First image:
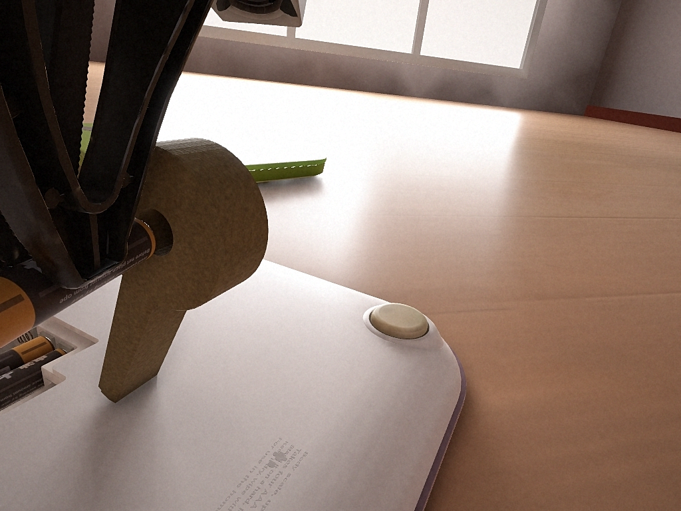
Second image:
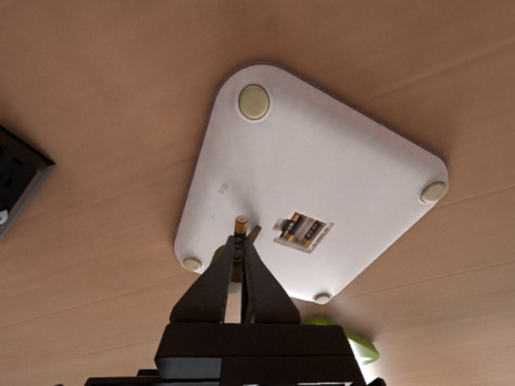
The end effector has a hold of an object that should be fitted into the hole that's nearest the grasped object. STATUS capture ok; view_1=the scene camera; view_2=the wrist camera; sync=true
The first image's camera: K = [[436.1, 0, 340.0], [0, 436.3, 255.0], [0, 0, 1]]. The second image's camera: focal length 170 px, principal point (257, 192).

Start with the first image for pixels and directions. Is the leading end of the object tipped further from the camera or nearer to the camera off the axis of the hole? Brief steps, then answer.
If it were straight, the object would be seen about 54° from end-on
It's seen about 41° from end-on
Its tail end leans 54 - 41 = 13° nearer to the camera, so its leading end points further from the camera
Answer: further
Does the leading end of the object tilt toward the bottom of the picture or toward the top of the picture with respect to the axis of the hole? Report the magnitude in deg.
up, 6°
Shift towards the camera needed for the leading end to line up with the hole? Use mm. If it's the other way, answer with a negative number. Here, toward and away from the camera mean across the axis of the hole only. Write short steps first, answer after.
The first image: leading end at (137, 237), hole at (154, 232)
The second image: leading end at (236, 257), hole at (235, 260)
Let g be the gap along the axis, d the offset away from the first image's camera, and s the offset downward in the first image
s ≈ -0.1 mm
In the first image it looks 3.8 mm out along the axis: 0.79 g + 0.62 d = 3.8
In the second image it looks -0.1 mm across the axis (right is positive): 0.71 d - 0.7 s = -0.1
Solving: g = 5.0 mm, d = -0.2 mm
Answer: -0.2
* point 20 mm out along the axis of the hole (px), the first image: (73, 259)
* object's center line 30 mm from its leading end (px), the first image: (21, 297)
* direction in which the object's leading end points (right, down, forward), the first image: [0.20, -0.36, 0.91]
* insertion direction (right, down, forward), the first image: [0.44, -0.31, 0.84]
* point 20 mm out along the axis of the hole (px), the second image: (243, 246)
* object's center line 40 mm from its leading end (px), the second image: (241, 222)
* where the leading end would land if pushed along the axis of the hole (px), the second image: (235, 261)
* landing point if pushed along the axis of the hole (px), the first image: (155, 231)
